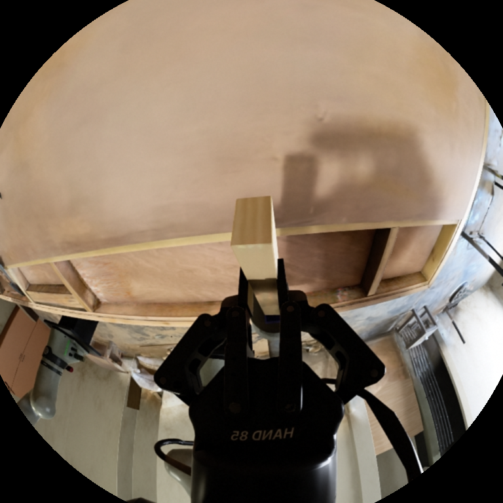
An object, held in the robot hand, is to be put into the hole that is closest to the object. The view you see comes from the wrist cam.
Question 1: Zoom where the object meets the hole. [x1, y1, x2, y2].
[220, 230, 330, 340]
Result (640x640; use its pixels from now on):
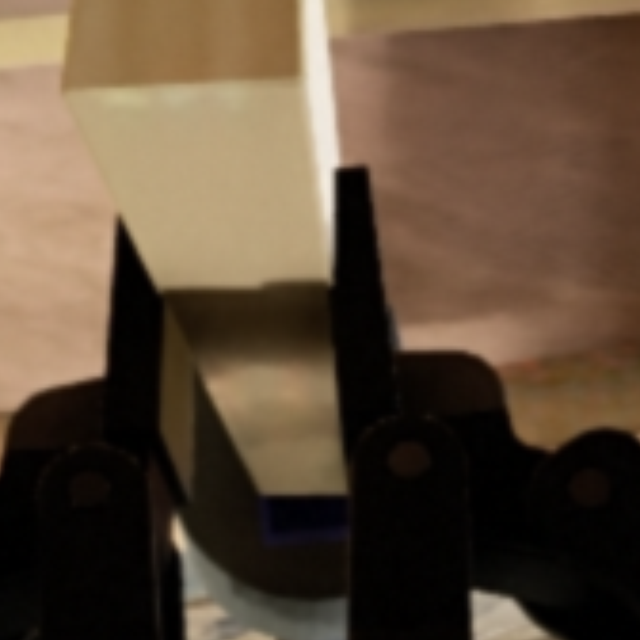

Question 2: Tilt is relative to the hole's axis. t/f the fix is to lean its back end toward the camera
false

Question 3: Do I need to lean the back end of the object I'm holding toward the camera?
No.

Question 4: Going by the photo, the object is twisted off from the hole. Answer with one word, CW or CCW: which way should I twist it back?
CCW

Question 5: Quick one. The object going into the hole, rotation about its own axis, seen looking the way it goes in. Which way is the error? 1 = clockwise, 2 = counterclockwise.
1

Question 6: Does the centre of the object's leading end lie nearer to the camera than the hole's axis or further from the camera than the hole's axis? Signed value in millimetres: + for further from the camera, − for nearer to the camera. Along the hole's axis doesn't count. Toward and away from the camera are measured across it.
2.5

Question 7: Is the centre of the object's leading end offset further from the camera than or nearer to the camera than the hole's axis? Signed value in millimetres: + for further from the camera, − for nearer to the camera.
2.5

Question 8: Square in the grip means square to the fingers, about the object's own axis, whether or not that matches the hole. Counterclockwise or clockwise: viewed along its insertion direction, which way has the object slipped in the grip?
It has slipped clockwise in the grip.
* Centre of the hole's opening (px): [314, 456]
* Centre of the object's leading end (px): [308, 420]
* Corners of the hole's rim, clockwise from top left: [260, 391], [354, 383], [371, 523], [270, 532]
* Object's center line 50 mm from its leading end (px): [291, 346]
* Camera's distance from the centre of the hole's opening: 26.4 cm
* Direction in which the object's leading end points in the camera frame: [0.17, 0.51, 0.85]
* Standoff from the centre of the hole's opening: 15.7 mm
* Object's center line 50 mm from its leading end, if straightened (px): [310, 312]
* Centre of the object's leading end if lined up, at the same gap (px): [315, 430]
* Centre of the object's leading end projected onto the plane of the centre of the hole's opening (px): [308, 446]
